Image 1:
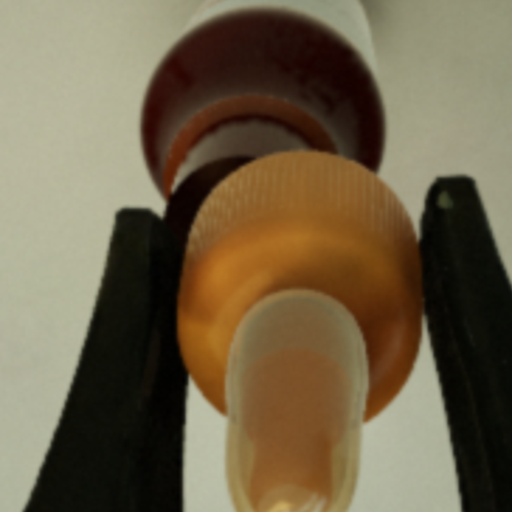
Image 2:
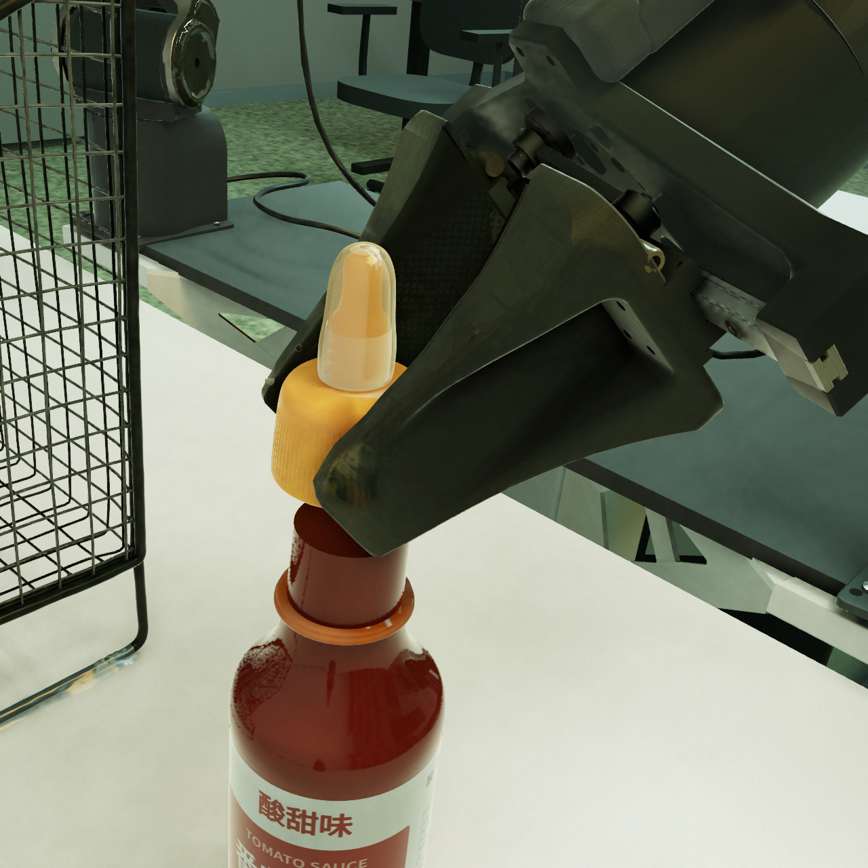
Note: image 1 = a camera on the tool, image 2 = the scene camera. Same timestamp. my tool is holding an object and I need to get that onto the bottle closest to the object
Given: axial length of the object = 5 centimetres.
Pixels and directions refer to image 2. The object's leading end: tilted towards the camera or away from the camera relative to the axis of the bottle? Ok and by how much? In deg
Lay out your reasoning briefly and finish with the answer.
If it were straight, the object would be seen about 59° from end-on
It's seen about 59° from end-on
Its tail end leans 59 - 59 = 0°
Answer: 0°
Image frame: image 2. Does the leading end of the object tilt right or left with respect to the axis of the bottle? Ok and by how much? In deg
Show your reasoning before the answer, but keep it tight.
Leading end at [348, 471]
30 mm back along its center line: [357, 341]
If it were straight, that would be at [356, 341]
The difference has a component of 1.3 px right
At about 5.06 px/mm, that's 1.3 / 5.06 = 0.3 mm
Its tail end leans asin(0.3 / 30) = 1° that way, so its leading end points left
Answer: Left, 1°
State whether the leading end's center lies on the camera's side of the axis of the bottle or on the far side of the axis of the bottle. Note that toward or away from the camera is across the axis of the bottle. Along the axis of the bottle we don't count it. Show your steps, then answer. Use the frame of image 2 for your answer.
Image 2: leading end at [348, 471], bottle at [352, 522]
Image 1: leading end at [303, 257], bottle at [244, 233]
Let g be the gap along the axis, d the offset away from image 2's camera, and s the offset to the right in image 2
s ≈ -1.7 mm
In image 2 it looks 10.7 mm out along the axis: 0.83 g + 0.56 d = 10.7
In image 1 it looks 8.9 mm across the axis (right is positive): 1.0 d - 0.03 s = 8.9
Solving: g = 6.9 mm, d = 8.8 mm
Answer: Far side
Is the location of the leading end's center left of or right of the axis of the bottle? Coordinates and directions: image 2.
Left
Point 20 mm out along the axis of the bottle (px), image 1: [229, 300]
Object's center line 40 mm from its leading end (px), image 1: [293, 446]
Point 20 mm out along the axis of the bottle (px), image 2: [358, 438]
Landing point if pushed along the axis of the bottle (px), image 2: [346, 498]
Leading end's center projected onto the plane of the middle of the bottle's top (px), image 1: [304, 236]
